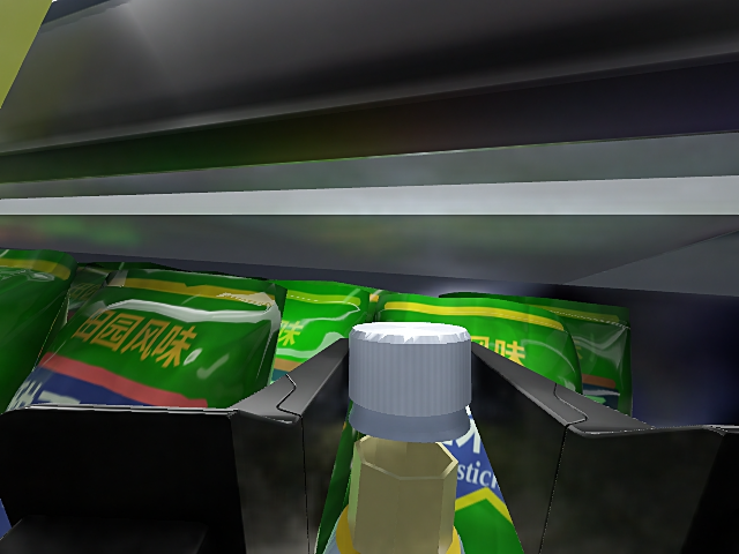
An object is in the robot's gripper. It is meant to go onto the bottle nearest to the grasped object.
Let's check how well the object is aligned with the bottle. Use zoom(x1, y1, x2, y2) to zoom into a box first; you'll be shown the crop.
zoom(330, 300, 550, 520)
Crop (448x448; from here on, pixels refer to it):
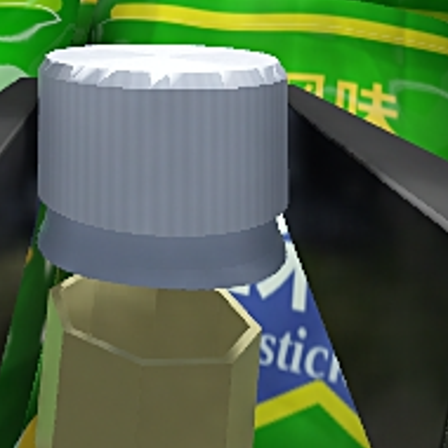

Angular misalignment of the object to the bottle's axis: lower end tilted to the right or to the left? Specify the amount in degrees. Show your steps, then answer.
Lower end at (159,231)
20 mm back along its center line: (159,97)
If it were straight, that would be at (171,98)
The difference has a component of 11.2 px to the left
At about 6.69 px/mm, that's 11.2 / 6.69 = 1.7 mm
Its top leans asin(1.7 / 20) = 5° that way, so its lower end points to the right
=> 5 degrees right
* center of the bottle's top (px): (151,308)
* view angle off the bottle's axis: 66 degrees
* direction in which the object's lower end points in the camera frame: [-0.01, 1.00, -0.04]
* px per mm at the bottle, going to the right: 6.9
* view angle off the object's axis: 69 degrees
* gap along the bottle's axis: 11.0 mm
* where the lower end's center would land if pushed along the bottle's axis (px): (153,307)
